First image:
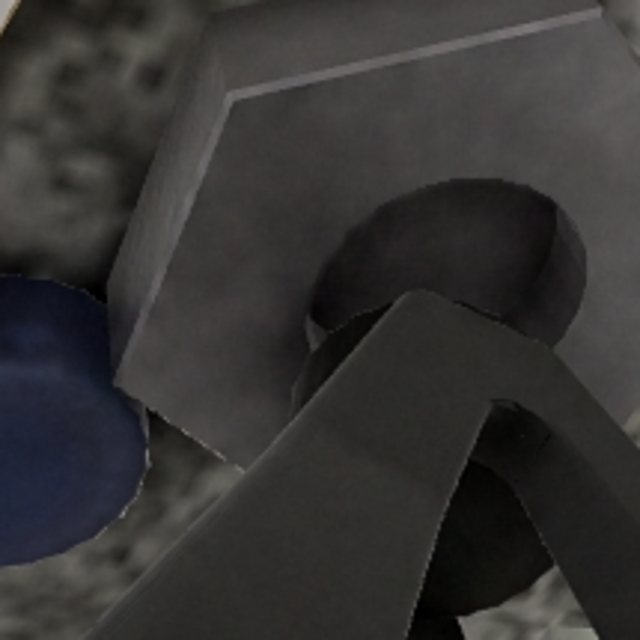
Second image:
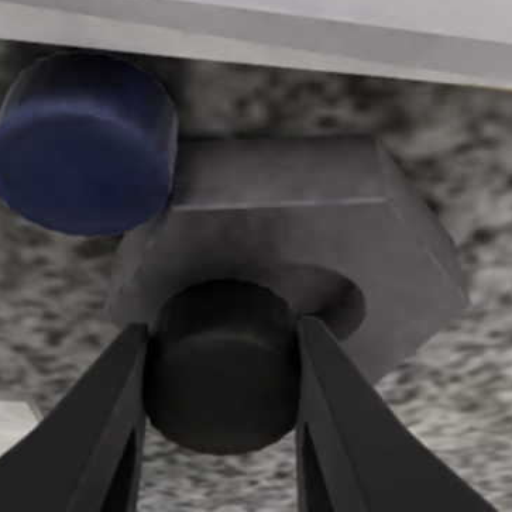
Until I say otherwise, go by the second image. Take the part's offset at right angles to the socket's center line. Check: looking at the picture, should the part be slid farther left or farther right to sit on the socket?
Farther right

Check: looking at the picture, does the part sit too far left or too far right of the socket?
Too far left

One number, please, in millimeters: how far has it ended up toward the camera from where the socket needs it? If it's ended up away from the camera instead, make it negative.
-1.4 mm

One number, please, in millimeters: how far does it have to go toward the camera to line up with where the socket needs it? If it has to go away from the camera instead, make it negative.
+1.4 mm

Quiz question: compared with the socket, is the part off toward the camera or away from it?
Away from it

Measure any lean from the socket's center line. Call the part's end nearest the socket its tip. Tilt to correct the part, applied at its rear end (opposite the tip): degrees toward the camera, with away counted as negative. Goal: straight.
-16°

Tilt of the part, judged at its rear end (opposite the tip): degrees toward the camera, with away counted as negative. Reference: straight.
16°
